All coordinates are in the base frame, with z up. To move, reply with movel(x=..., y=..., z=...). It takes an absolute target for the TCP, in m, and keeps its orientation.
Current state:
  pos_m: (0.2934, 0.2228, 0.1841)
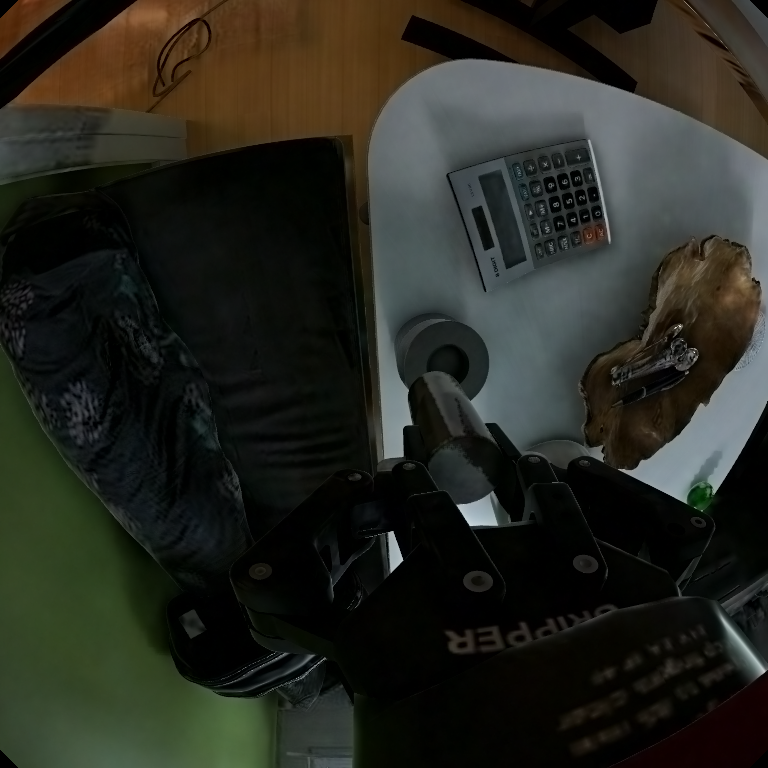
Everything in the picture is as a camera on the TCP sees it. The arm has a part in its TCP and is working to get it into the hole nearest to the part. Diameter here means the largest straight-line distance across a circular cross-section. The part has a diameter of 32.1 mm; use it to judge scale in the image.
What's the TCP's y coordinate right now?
0.2228 m
